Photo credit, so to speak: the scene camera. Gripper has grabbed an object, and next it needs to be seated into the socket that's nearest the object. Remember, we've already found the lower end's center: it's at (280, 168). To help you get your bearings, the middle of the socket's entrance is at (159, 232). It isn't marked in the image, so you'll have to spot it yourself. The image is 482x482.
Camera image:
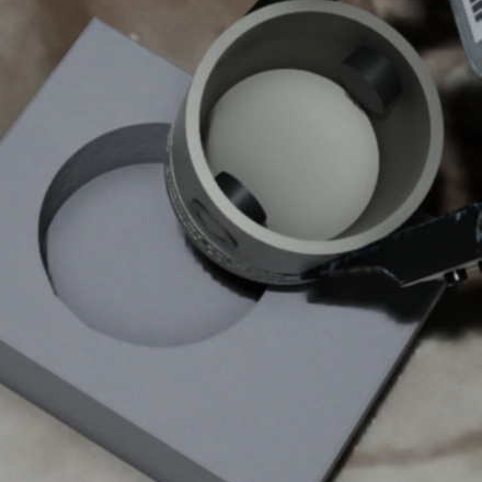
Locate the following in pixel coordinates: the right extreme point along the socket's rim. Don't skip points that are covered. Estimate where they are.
(281, 254)

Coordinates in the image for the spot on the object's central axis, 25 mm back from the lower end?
(297, 148)

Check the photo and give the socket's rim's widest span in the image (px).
243 px

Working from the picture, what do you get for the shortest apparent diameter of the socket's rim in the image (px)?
223 px

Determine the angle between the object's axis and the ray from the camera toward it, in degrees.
15 degrees

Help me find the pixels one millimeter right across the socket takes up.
3.8

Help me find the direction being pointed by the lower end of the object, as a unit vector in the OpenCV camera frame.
[-0.12, 0.16, 0.98]

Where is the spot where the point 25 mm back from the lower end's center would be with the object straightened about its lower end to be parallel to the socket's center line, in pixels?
(291, 127)

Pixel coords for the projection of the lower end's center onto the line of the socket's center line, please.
(162, 205)

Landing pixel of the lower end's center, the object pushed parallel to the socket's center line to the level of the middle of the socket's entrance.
(273, 196)

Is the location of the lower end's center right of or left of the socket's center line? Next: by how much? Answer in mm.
Right, 28 mm

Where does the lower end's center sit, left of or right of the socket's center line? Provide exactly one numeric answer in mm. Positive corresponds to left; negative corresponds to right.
-28

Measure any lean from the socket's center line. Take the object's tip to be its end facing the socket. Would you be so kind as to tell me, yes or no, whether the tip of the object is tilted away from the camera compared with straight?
Yes

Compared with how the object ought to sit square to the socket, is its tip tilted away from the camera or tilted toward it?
Away from the camera

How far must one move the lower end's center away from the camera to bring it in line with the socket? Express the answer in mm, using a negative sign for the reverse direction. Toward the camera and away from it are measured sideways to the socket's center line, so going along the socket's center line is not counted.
-16

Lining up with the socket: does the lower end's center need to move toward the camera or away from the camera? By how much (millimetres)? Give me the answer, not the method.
Toward, 16 mm
